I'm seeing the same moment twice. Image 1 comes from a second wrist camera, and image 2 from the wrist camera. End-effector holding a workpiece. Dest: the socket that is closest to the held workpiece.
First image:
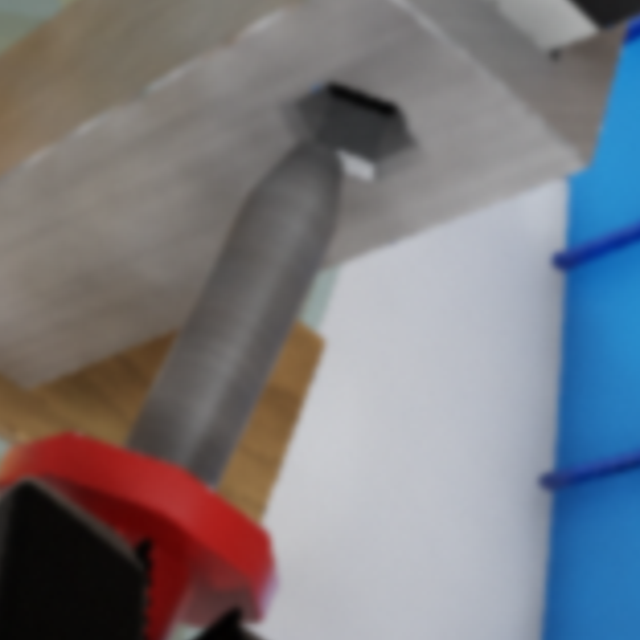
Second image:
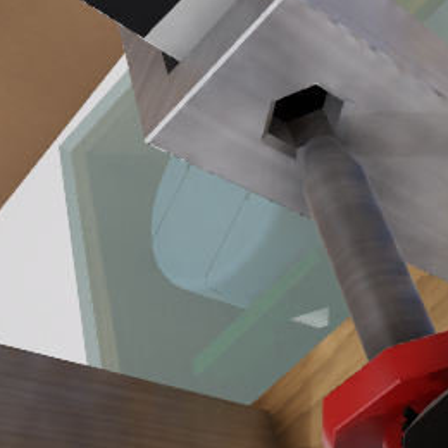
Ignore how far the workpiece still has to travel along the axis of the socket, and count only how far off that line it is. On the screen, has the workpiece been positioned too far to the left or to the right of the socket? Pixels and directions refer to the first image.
It has been positioned too far to the left.
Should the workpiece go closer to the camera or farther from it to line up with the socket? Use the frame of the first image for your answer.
Closer
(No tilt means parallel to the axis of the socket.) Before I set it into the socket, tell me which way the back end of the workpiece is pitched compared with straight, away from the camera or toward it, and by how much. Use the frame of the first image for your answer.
Away from the camera by 2°
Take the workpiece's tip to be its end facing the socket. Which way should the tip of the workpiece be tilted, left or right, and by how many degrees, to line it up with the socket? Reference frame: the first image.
Left, 4 degrees
